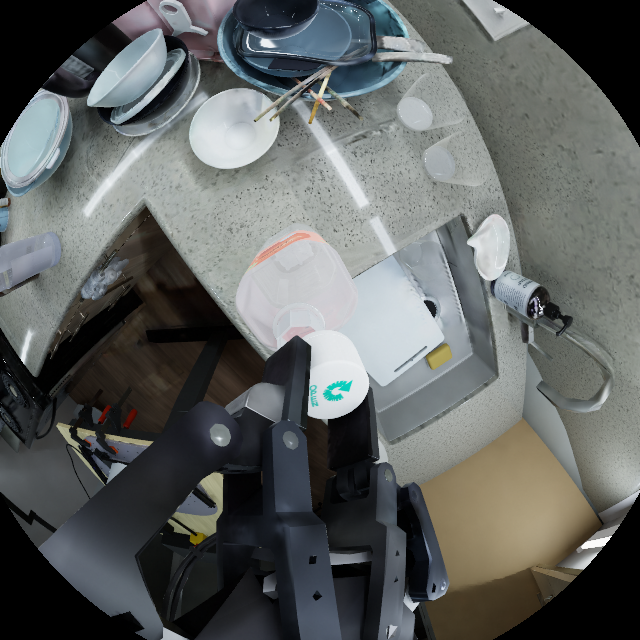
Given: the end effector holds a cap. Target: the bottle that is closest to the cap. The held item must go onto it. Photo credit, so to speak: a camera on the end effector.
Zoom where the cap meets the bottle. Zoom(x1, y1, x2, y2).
zoom(230, 260, 380, 410)
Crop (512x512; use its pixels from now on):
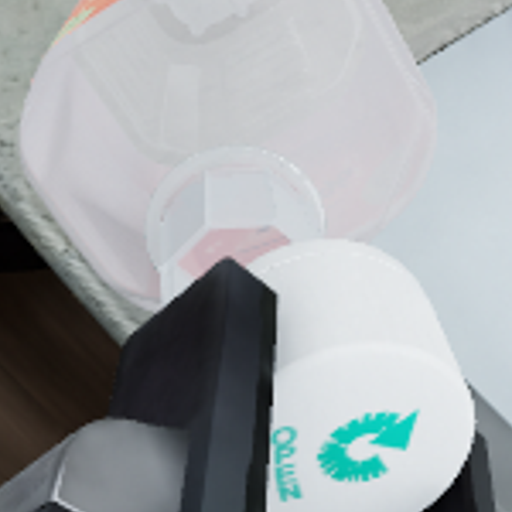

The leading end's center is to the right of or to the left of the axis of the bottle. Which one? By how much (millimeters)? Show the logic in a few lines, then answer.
Leading end at (314, 347), bottle at (245, 293)
Gap along the axis ≈ 19.8 mm
Pushed straight on, it lands at (298, 274)
Its miss has a component of 55.5 px to the right
Scale that way ≈ 6.42 px/mm
Offset = 55.5 / 6.42 = 8.6 mm
Answer: 8.6 mm right

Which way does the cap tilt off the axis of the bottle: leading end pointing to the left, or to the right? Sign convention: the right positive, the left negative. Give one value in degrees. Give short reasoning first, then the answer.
Leading end at (314, 347)
20 mm back along its center line: (348, 439)
If it were straight, that would be at (335, 444)
The difference has a component of 13.5 px to the right
At about 8.59 px/mm, that's 13.5 / 8.59 = 1.6 mm
Its tail end leans asin(1.6 / 20) = 5° that way, so its leading end points to the left
Answer: -5

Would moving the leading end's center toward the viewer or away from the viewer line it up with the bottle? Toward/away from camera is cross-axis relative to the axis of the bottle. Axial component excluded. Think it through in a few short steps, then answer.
Leading end at (314, 347), bottle at (245, 293)
Gap along the axis ≈ 19.8 mm
Pushed straight on, it lands at (298, 274)
Its miss has a component of 10.5 px toward the viewer
Scale that way ≈ 5.5 px/mm
Offset = 10.5 / 5.5 = 1.9 mm
Answer: Away
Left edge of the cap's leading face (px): (194, 371)
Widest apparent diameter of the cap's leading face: 242 px
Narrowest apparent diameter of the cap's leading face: 195 px
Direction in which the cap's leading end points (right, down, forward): [-0.19, -0.40, 0.90]
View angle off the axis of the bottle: 31 degrees
